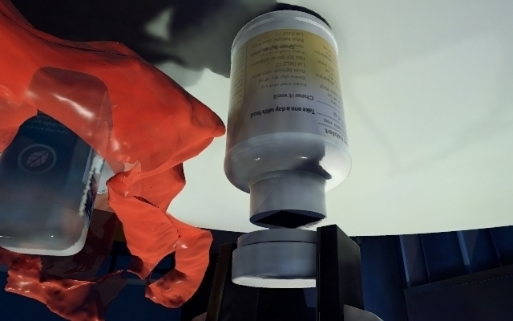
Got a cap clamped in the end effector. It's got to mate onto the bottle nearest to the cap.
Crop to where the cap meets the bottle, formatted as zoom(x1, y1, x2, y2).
zoom(200, 171, 350, 321)
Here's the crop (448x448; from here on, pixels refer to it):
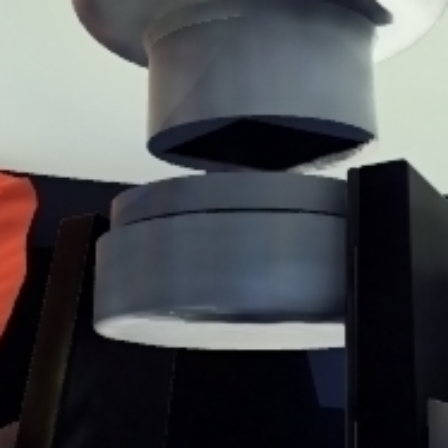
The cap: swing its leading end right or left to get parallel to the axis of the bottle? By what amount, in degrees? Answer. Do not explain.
0°
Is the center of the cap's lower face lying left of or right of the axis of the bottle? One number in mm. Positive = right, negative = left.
-2
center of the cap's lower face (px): [248, 208]
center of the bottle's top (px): [261, 148]
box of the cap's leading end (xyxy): [111, 171, 388, 236]
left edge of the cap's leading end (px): [113, 209]
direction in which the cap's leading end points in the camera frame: [0.01, -0.89, 0.46]
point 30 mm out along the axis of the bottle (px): [268, 386]
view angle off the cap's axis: 77°
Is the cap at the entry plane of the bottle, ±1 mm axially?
no
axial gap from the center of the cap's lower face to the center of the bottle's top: 8 mm
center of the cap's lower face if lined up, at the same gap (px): [263, 210]
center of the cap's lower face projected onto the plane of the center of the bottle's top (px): [247, 145]
